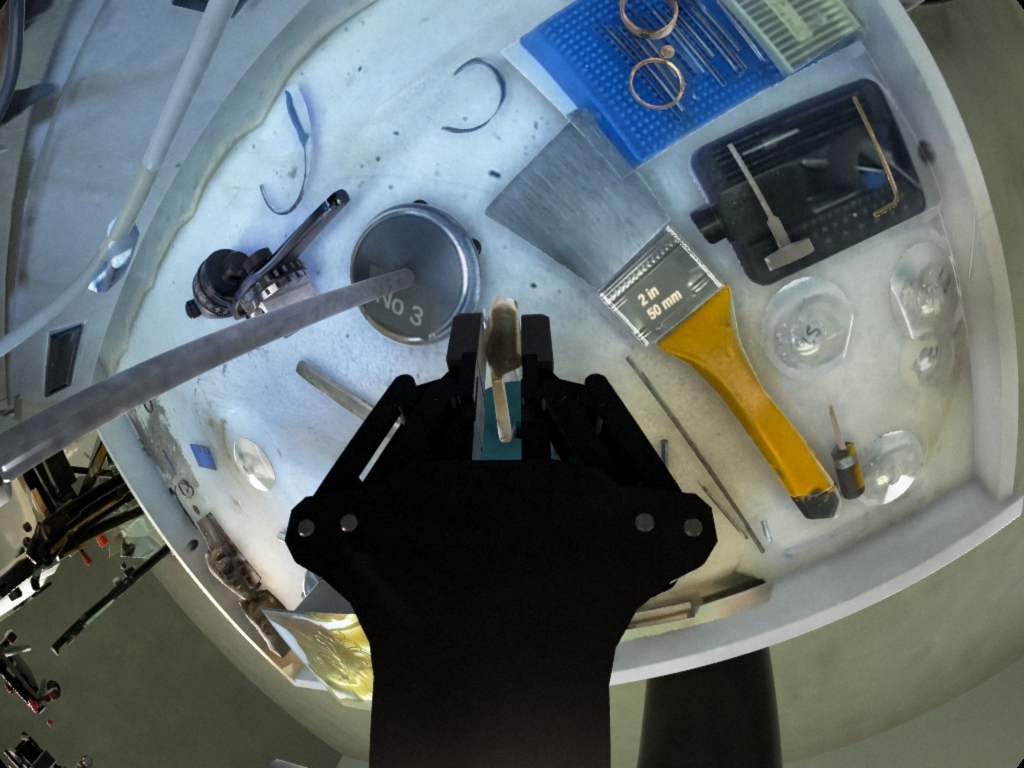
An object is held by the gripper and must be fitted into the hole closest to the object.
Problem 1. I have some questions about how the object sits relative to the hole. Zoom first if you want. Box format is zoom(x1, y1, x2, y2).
zoom(450, 380, 550, 480)
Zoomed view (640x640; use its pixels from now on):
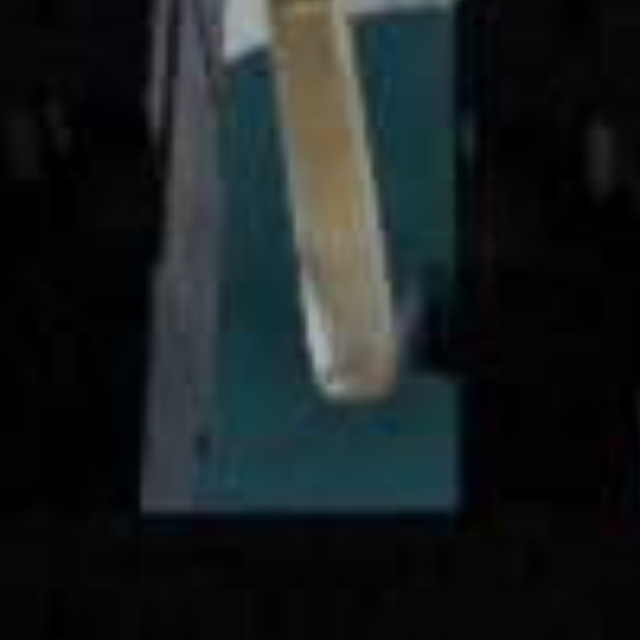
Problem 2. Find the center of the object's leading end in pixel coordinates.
(357, 367)
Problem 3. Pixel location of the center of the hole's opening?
(455, 322)
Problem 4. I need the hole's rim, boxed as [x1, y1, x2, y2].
[381, 257, 527, 389]
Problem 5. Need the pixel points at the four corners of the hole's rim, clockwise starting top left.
(419, 257), (527, 286), (492, 389), (381, 359)
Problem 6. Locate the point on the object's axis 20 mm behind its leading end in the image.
(329, 163)
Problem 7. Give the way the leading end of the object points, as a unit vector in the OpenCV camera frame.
[0.07, 0.66, 0.75]
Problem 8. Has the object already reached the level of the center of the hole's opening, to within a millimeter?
Yes
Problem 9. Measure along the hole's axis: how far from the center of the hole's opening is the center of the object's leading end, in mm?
0 mm
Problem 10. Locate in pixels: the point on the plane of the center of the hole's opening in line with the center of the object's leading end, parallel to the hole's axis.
(357, 370)
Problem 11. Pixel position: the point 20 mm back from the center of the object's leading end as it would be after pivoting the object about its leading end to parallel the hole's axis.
(354, 176)
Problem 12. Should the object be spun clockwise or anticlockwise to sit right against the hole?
clockwise
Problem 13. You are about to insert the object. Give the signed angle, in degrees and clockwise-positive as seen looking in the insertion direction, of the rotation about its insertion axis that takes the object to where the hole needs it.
+18.3°
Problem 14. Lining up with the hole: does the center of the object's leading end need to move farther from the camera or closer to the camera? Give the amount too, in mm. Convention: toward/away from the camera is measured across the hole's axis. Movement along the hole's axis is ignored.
4 mm farther
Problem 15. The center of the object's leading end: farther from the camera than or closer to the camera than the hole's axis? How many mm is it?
4 mm closer
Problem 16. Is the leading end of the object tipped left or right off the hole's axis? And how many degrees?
4.1 degrees right
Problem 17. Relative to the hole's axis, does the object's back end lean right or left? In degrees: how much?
4.1 degrees left
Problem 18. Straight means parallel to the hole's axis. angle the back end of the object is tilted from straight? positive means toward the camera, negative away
-2.6°
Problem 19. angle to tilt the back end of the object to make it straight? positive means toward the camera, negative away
+2.6°
